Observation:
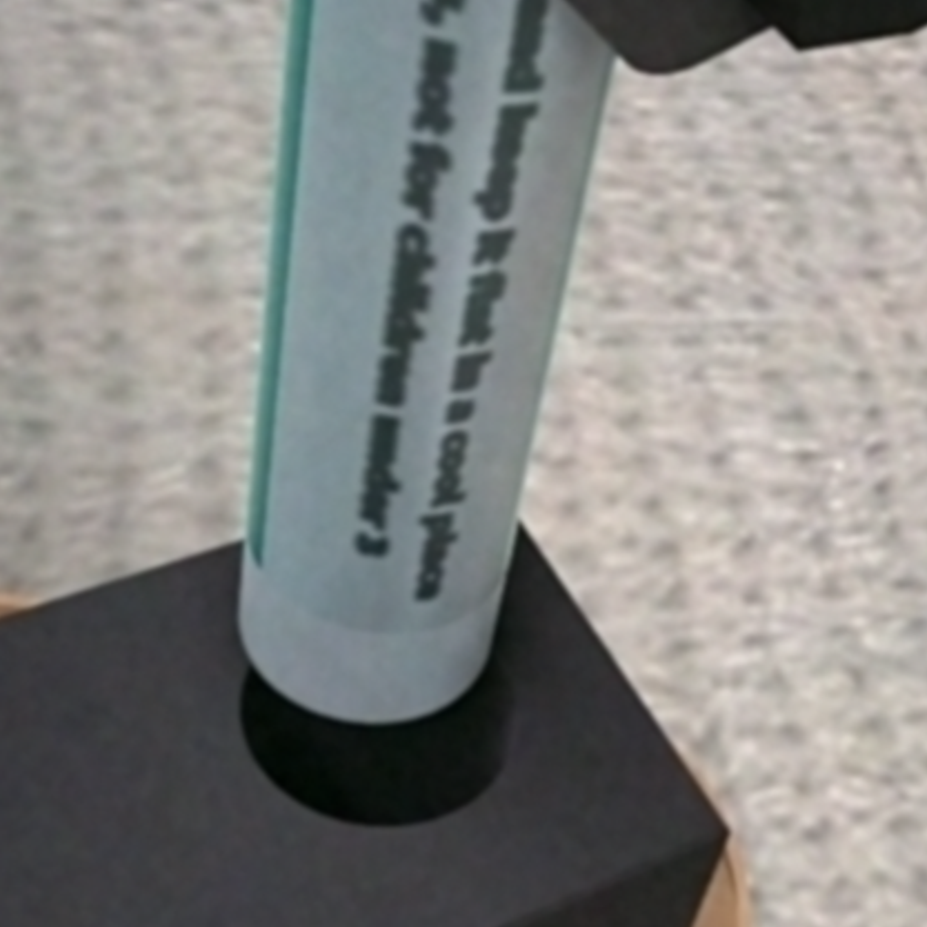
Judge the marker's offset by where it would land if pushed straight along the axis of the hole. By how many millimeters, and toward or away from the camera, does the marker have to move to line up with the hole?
6.1 mm toward the camera.
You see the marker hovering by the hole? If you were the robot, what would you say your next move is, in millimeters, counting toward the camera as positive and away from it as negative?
+6.1 mm
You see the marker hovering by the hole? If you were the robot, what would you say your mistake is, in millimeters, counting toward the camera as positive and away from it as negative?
-6.1 mm
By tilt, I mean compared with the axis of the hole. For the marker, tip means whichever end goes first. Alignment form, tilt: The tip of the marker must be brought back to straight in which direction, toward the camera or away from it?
The tip must be brought back 3° away from the camera.
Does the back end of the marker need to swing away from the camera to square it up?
No
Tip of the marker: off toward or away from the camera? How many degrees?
Toward, 3°
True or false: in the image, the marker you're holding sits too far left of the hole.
True
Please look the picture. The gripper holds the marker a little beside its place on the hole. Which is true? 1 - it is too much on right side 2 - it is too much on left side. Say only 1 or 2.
2
